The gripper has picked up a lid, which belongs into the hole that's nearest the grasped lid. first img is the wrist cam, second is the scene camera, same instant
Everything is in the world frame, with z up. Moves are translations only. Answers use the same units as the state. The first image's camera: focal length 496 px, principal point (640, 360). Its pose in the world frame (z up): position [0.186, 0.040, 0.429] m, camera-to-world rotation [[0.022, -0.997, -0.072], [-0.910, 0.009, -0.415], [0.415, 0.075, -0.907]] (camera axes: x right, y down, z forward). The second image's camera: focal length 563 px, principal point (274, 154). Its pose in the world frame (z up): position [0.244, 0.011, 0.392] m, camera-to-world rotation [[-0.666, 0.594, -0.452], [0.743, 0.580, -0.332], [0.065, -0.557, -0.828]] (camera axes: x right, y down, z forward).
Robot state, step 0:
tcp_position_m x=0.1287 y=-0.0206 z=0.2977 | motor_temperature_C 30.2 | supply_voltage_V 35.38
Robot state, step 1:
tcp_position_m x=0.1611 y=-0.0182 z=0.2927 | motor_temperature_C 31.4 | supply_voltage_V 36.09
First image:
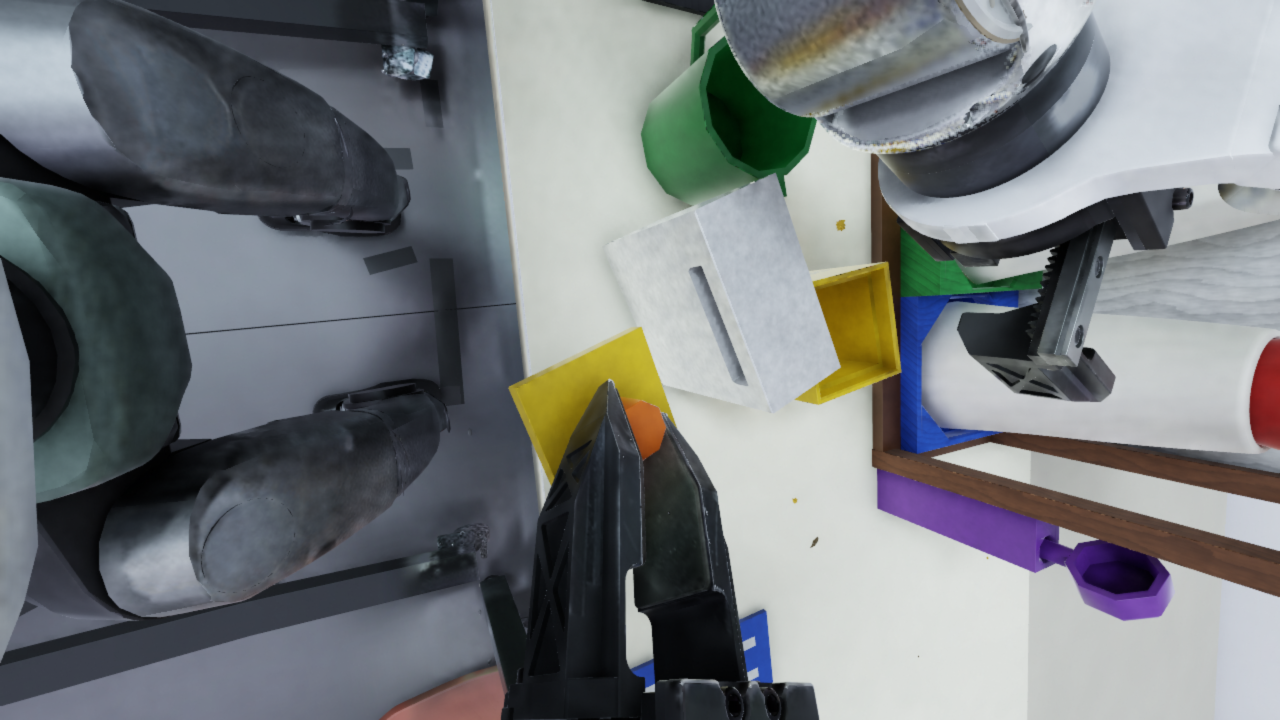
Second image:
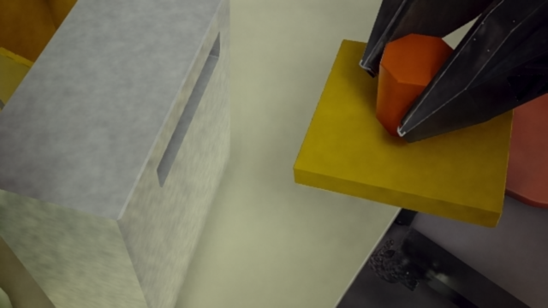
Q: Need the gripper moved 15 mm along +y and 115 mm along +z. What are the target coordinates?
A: x=0.1611 y=-0.0032 z=0.4077
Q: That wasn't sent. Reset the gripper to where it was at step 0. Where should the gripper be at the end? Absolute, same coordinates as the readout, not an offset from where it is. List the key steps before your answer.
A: Now at x=0.1611 y=-0.0182 z=0.2927
Move by x=-0.0324 y=-0.0024 z=0.0050
x: 0.1611 - 0.0324 = 0.1287
y: -0.0182 - 0.0024 = -0.0206
z: 0.2927 + 0.0050 = 0.2977
Answer: x=0.1287 y=-0.0206 z=0.2977
